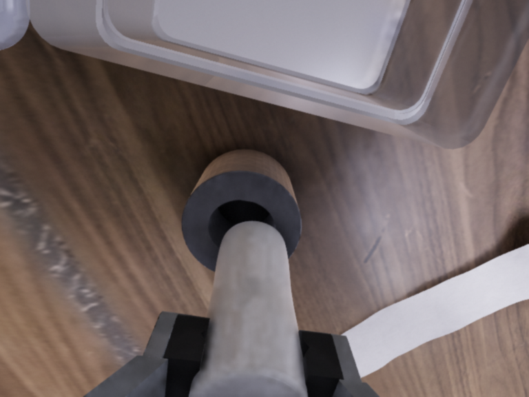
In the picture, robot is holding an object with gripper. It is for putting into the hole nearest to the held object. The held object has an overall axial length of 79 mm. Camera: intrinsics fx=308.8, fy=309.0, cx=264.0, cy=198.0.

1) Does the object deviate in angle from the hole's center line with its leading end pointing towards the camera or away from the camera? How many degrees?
towards, 1°
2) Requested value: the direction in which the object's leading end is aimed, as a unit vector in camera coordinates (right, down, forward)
[-0.02, -0.39, 0.92]
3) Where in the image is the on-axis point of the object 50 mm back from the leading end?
(250, 324)
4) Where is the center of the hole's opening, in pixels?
(241, 228)
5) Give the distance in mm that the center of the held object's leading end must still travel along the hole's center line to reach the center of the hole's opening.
1.6 mm
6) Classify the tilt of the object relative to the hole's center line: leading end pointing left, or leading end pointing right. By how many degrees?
0°
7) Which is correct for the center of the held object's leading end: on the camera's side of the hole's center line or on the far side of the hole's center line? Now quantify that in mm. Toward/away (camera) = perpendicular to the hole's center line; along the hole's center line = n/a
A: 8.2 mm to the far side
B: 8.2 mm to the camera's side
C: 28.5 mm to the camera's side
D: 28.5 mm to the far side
A
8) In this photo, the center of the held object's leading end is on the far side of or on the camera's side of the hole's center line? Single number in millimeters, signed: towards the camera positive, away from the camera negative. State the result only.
-8.2
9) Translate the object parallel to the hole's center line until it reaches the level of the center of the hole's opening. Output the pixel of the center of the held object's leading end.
(253, 244)
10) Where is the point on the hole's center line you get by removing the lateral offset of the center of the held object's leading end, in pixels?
(241, 230)
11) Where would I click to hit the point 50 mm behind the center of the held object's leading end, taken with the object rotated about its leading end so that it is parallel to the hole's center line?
(251, 321)
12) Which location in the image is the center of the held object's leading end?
(253, 246)
